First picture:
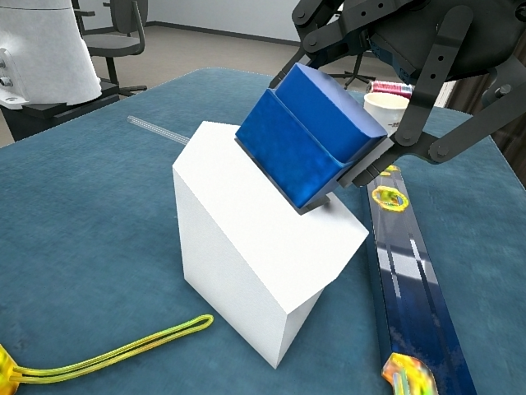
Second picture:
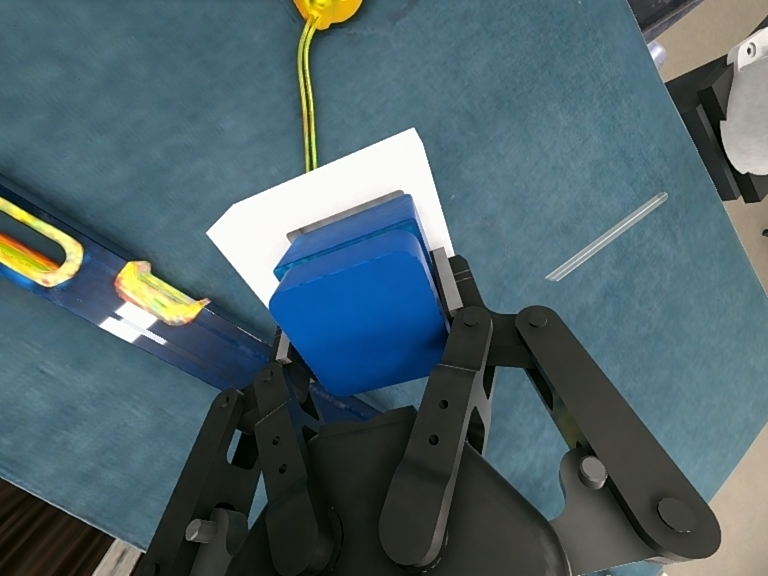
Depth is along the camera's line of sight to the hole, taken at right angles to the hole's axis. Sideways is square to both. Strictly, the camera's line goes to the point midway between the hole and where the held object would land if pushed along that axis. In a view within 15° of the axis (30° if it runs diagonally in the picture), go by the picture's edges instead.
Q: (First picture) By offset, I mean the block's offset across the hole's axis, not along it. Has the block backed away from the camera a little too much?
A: Yes
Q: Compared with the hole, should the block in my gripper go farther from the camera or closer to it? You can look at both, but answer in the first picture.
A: It should go closer to the camera.
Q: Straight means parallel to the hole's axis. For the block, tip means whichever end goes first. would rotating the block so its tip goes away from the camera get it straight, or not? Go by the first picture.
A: no
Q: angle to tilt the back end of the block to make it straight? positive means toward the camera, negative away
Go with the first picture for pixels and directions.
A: -6°
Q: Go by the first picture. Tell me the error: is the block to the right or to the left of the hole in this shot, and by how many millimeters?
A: To the left, 2.9 millimeters
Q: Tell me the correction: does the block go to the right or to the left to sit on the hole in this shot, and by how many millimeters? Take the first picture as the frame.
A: To the right, 2.9 millimeters
